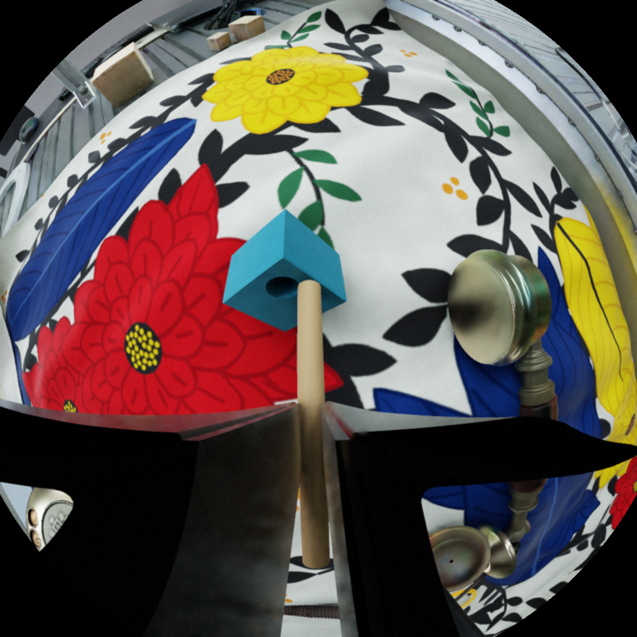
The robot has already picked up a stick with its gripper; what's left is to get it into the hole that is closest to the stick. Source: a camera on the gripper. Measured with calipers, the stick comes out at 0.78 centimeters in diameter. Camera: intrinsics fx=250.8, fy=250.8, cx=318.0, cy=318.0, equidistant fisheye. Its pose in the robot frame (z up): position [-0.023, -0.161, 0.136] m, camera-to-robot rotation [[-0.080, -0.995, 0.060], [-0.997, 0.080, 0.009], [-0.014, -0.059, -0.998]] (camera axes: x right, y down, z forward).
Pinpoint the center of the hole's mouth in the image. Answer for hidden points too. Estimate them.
(282, 288)
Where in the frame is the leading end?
(309, 285)
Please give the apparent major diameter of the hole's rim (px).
35 px
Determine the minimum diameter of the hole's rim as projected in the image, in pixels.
22 px
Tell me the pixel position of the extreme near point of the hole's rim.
(281, 276)
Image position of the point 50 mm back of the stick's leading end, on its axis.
(312, 442)
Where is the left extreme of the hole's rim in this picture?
(265, 288)
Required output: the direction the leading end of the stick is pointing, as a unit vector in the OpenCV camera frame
[-0.03, -0.91, 0.42]
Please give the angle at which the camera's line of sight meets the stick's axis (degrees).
58°
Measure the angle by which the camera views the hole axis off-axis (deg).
52°
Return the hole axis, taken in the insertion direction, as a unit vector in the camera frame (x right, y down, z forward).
[-0.06, -0.86, 0.51]
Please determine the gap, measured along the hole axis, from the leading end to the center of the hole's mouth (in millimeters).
1.9 mm
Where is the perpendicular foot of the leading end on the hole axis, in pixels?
(282, 292)
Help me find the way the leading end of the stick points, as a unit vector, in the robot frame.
[0.93, -0.04, -0.37]
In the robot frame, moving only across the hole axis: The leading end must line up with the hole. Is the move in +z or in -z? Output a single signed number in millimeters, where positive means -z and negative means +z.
2.2
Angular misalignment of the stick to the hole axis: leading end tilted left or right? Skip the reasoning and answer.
Right
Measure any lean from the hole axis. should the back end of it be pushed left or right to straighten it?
right
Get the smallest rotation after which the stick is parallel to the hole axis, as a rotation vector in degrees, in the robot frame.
[1, 6, 2]
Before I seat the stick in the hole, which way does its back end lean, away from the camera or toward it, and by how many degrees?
Away from the camera, by 6 degrees.
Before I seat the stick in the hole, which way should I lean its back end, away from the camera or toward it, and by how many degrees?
Toward the camera, by 6 degrees.
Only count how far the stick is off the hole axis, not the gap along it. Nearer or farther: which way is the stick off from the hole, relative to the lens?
Nearer
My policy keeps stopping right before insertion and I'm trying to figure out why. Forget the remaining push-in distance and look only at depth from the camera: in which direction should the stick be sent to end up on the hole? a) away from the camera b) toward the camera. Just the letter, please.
a
